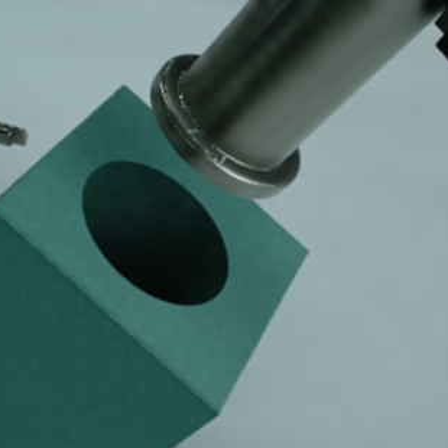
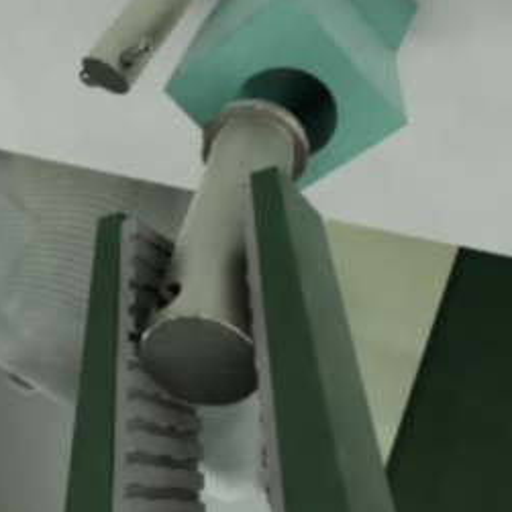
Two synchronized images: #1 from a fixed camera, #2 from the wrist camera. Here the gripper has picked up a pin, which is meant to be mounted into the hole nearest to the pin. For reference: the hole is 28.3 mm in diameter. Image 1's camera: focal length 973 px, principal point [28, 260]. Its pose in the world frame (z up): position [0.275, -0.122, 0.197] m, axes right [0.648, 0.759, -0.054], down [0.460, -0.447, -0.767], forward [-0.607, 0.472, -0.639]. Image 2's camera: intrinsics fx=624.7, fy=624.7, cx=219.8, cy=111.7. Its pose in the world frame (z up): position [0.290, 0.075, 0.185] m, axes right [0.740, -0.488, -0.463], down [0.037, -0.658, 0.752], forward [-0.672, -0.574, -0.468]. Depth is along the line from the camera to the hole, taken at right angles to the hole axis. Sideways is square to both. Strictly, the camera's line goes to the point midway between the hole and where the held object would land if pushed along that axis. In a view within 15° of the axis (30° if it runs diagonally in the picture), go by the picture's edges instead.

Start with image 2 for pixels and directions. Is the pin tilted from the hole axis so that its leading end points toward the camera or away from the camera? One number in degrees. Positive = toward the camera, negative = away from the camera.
-0.5
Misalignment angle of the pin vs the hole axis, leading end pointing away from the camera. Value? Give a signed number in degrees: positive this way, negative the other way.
+0.5
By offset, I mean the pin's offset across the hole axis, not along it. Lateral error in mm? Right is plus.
-5.7 mm
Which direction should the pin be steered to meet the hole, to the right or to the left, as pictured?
It should be steered to the right.
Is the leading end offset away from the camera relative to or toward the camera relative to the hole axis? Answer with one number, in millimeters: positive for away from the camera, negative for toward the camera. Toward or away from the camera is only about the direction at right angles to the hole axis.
-0.1
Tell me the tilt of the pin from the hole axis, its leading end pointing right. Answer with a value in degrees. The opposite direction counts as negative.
+0.3
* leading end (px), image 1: [219, 132]
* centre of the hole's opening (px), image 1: [157, 230]
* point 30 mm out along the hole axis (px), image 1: [278, 109]
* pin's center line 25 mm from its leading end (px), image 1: [334, 13]
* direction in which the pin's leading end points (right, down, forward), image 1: [-0.48, 0.55, 0.68]
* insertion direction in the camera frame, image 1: [-0.47, 0.55, 0.69]
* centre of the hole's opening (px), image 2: [284, 115]
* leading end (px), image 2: [254, 146]
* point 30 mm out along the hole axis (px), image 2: [273, 177]
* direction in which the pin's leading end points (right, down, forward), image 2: [0.17, -0.45, 0.87]
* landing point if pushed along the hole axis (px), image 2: [263, 111]
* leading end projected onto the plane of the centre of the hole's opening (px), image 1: [151, 203]
